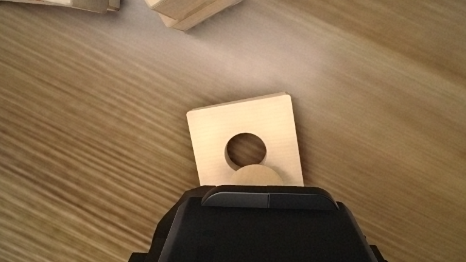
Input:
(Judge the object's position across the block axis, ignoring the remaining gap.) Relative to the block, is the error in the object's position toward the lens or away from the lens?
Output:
Away from the lens
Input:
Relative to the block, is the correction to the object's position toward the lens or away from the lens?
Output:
Toward the lens
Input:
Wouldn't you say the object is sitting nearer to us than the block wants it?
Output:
No
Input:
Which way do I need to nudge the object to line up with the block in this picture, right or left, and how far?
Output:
Left, 6.3 mm
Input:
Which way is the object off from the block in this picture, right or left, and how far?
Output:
Right, 6.3 mm
